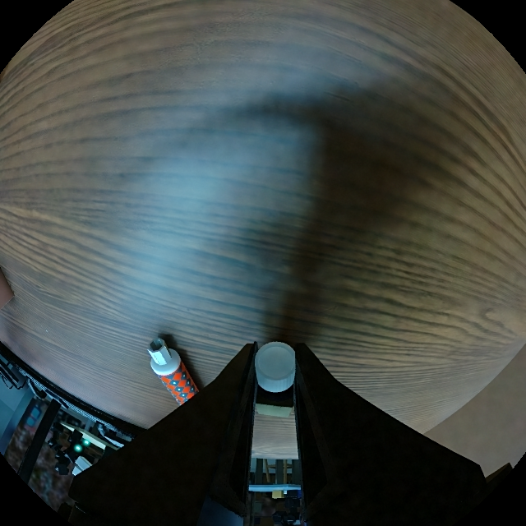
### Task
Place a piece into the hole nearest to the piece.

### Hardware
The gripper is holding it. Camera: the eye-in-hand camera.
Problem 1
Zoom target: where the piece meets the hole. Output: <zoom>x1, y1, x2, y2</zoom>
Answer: <zoom>230, 310, 330, 410</zoom>
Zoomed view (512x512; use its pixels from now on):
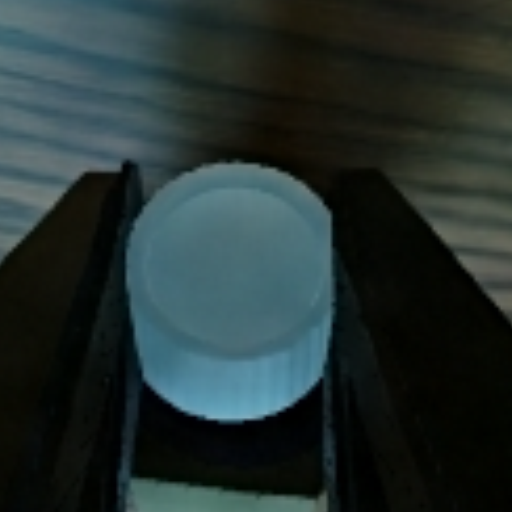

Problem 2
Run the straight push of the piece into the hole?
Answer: Not yet. Tilt the piece's back end 5° farther from the camera, pivoting on its leading end. Shift the piece 1.0 mm right. Then push it straight in.
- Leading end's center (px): (232, 321)
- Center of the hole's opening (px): (242, 346)
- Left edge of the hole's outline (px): (138, 341)
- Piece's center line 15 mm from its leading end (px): (234, 267)
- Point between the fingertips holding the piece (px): (228, 227)
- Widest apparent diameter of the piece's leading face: 213 px
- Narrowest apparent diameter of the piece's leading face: 196 px
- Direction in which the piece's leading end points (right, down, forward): [0.04, 0.69, 0.72]
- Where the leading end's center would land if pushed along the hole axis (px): (231, 343)
